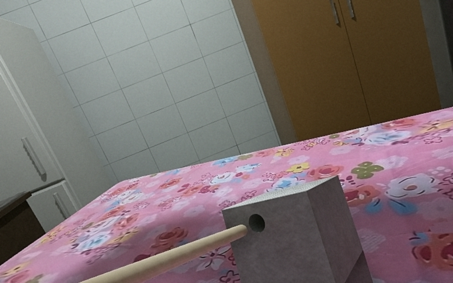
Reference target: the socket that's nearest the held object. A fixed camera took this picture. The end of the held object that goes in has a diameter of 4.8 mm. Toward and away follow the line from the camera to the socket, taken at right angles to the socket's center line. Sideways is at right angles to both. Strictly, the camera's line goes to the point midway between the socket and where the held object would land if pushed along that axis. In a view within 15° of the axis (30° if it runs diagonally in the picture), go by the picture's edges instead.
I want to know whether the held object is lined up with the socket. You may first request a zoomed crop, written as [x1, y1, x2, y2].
[200, 183, 300, 283]
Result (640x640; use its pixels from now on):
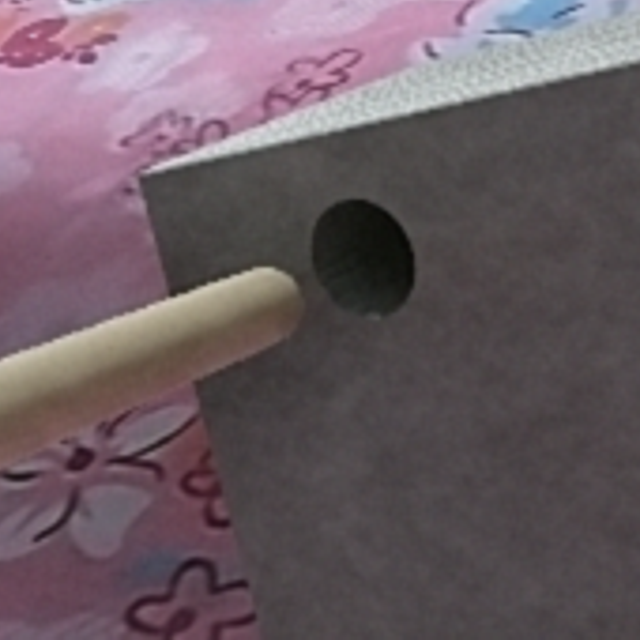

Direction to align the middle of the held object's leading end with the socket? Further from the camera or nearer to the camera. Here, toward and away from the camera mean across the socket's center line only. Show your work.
Leading end at (279, 299), socket at (362, 258)
Gap along the axis ≈ 1.6 mm
Pushed straight in, it lands at (292, 292)
Its miss has a component of 77.2 px further from the camera
Scale that way ≈ 13.17 px/mm
Offset = 77.2 / 13.17 = 5.9 mm
So: Nearer

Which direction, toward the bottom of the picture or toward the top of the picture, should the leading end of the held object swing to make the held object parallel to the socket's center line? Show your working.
Leading end at (279, 299)
10 mm back along its center line: (187, 337)
If it were straight, that would be at (190, 348)
The difference has a component of 10.9 px toward the top of the picture
At about 17.88 px/mm, that's 10.9 / 17.88 = 0.6 mm
Its rear end leans asin(0.6 / 10) = 3° that way, so its leading end points toward the bottom of the picture
So: Up

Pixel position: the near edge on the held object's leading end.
(305, 285)

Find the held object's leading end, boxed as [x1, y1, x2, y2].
[250, 263, 309, 336]

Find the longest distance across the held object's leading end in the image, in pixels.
74 px

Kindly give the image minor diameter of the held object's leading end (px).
58 px

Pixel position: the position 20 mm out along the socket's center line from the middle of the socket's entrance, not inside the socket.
(179, 358)

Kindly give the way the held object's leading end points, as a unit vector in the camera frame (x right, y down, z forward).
[0.59, 0.03, 0.81]

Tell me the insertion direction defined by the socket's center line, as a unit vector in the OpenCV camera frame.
[0.57, -0.03, 0.82]

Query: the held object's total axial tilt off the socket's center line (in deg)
4°
